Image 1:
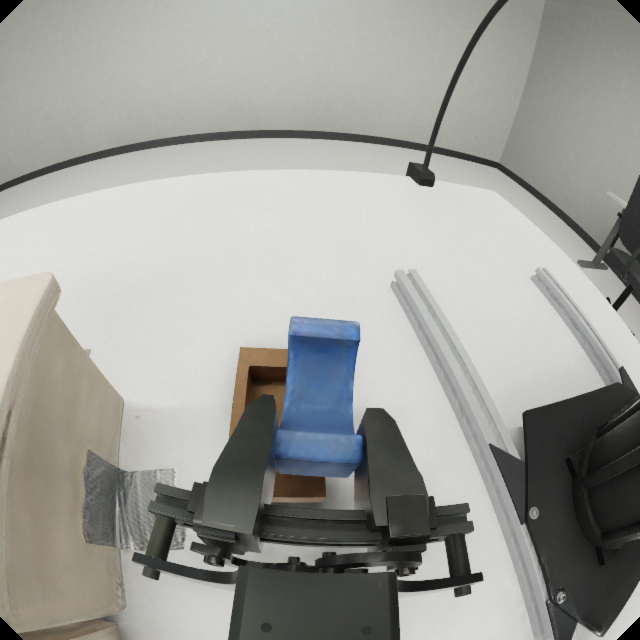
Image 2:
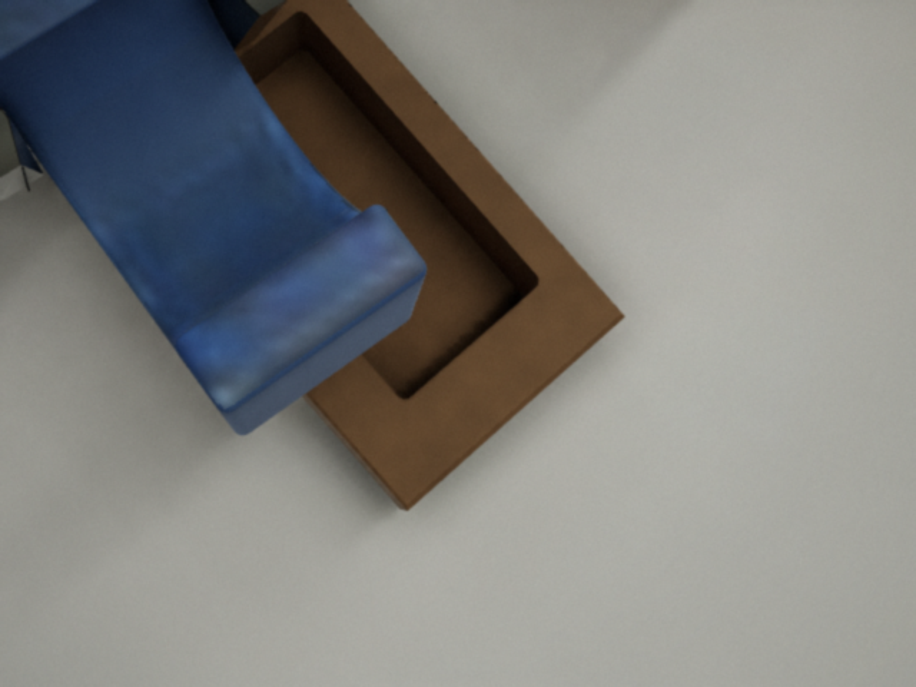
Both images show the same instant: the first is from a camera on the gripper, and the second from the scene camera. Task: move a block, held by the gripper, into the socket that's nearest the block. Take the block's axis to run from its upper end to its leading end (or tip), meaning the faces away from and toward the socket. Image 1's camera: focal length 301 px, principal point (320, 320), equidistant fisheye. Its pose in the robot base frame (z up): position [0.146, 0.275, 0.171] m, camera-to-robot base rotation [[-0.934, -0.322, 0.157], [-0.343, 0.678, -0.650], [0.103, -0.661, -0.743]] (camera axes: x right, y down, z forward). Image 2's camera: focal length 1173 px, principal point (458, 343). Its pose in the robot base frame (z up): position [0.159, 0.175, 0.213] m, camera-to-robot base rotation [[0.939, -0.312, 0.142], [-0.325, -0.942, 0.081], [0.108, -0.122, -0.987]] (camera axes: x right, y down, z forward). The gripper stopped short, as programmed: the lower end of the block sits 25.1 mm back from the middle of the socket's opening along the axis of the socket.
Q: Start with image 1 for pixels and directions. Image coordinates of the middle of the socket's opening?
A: (272, 415)
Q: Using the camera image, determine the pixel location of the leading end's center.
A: (317, 411)
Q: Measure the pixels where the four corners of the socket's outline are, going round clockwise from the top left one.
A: (248, 365), (301, 367), (302, 471), (239, 469)
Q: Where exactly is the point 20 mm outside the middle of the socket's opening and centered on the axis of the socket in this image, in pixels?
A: (271, 398)
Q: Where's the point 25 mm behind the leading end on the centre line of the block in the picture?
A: (321, 386)
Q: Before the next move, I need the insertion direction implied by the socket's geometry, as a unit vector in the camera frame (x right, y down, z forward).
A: [-0.10, 0.66, 0.74]
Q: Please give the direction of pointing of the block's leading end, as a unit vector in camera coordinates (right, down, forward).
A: [-0.07, 0.63, 0.78]
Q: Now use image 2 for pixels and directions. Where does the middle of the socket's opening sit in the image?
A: (351, 202)
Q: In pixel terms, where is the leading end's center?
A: (204, 209)
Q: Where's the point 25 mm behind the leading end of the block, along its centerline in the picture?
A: (183, 148)
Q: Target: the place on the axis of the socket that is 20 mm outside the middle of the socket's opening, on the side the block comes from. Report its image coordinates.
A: (354, 169)
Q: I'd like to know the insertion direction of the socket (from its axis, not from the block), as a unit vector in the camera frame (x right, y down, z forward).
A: [-0.11, 0.12, 0.99]
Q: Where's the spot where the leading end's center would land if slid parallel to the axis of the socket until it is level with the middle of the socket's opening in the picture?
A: (221, 245)
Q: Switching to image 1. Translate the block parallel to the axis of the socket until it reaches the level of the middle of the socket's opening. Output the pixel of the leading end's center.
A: (312, 430)
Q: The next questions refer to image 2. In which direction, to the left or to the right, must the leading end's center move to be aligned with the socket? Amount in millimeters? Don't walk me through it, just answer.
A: Right, 21 mm
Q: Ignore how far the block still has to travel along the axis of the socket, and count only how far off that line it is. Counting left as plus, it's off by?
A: 21 mm
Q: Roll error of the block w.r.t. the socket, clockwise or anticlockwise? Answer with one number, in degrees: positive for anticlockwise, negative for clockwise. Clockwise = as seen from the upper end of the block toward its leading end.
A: -5
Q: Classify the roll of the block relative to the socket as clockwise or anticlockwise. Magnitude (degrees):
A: Clockwise, 5°
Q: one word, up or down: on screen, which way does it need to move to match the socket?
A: up
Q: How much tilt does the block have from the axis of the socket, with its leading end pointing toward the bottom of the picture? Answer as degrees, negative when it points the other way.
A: 3
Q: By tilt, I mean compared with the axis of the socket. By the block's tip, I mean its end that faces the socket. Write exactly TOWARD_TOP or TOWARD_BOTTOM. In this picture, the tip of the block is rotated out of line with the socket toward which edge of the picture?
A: TOWARD_BOTTOM
